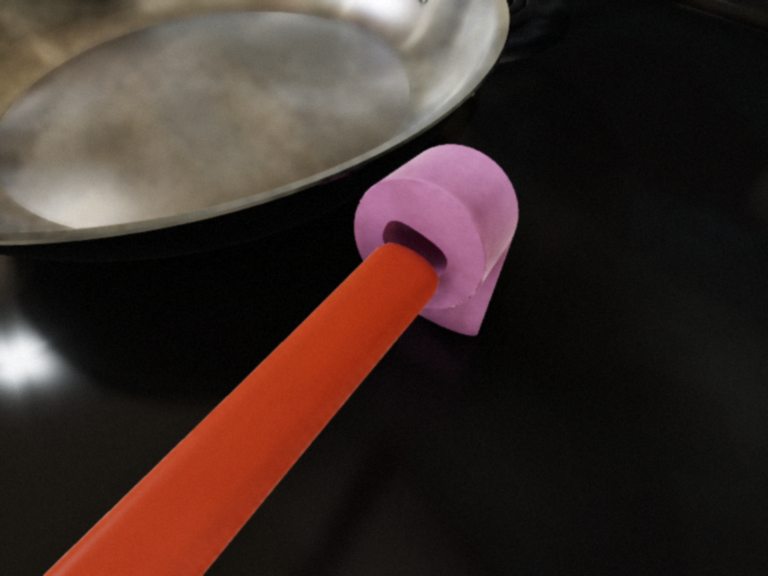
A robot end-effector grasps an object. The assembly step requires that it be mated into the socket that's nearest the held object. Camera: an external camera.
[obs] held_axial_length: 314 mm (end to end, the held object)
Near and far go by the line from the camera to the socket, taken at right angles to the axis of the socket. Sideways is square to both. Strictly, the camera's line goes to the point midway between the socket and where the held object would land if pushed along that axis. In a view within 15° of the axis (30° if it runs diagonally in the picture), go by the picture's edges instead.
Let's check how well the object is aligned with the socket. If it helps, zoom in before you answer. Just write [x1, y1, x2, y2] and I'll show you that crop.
[190, 150, 450, 410]
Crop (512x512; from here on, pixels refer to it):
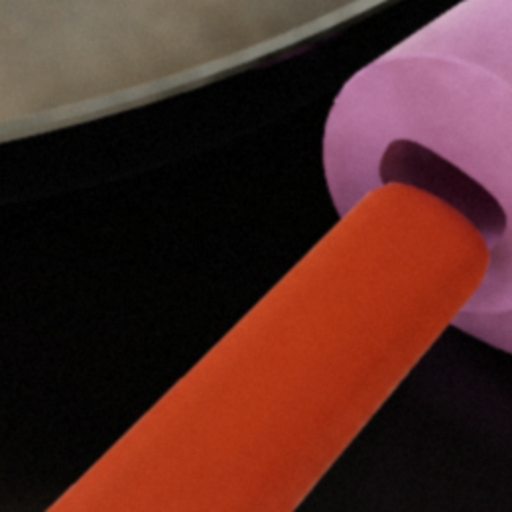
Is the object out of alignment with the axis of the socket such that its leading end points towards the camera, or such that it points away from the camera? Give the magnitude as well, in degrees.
Towards, 3 degrees
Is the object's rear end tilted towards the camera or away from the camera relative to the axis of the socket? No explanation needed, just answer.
Away
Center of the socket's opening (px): [440, 196]
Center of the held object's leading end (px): [445, 216]
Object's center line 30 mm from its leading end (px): [290, 385]
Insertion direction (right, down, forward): [0.52, -0.54, 0.66]
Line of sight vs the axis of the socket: 41 degrees
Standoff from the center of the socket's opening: 2.8 mm
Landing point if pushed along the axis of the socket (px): [456, 205]
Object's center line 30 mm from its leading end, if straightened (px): [294, 376]
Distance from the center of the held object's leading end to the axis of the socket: 2.2 mm
